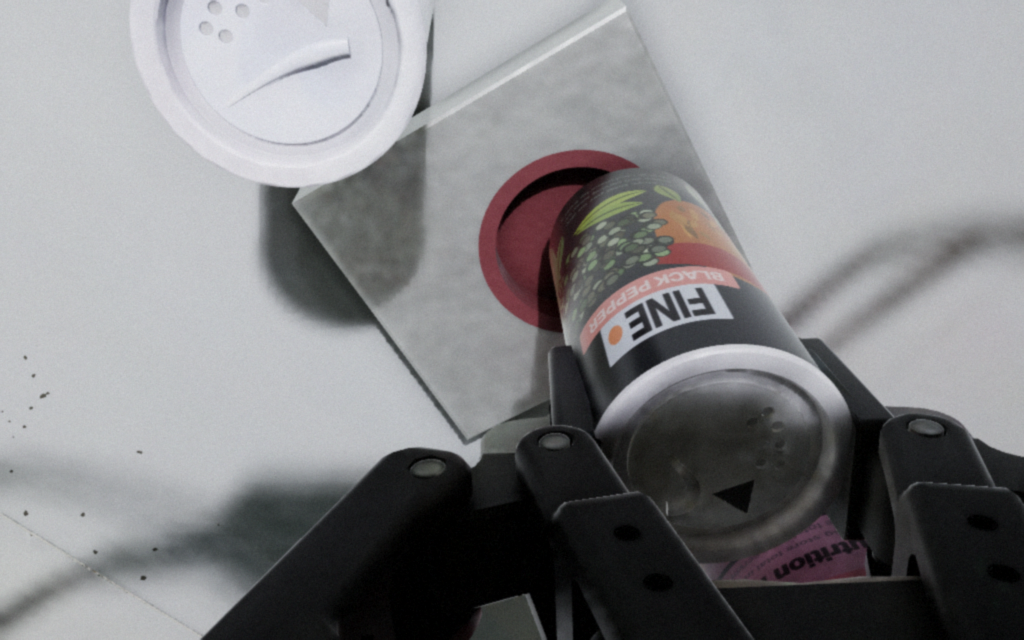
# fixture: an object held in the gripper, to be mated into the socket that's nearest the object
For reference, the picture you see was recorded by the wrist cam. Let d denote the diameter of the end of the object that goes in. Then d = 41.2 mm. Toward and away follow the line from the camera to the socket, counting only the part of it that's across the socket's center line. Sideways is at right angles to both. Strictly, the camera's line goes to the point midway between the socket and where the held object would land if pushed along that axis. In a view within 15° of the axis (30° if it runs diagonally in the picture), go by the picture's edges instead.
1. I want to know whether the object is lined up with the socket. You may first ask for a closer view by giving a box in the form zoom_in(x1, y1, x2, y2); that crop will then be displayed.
zoom_in(380, 20, 890, 530)
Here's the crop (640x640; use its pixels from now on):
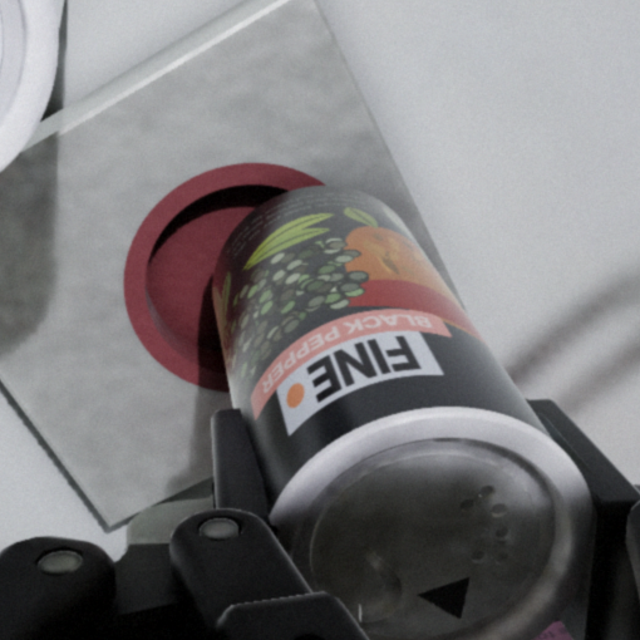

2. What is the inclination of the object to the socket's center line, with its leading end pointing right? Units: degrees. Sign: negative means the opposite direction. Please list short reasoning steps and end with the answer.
Leading end at (316, 285)
50 mm back along its center line: (367, 411)
If it were straight, that would be at (369, 411)
The difference has a component of 2.0 px left
At about 6.48 px/mm, that's 2.0 / 6.48 = 0.3 mm
Its rear end leans asin(0.3 / 50) = 0° that way
Answer: 0
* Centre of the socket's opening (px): (247, 284)
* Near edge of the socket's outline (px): (213, 191)
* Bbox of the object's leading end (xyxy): [212, 185, 420, 377]
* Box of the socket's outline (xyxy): [144, 184, 349, 375]
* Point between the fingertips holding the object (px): (380, 456)
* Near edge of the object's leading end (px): (284, 192)
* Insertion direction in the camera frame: [-0.04, -0.47, 0.88]
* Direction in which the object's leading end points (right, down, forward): [-0.04, -0.47, 0.88]
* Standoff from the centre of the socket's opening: 6.6 mm
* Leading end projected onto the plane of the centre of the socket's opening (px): (310, 273)
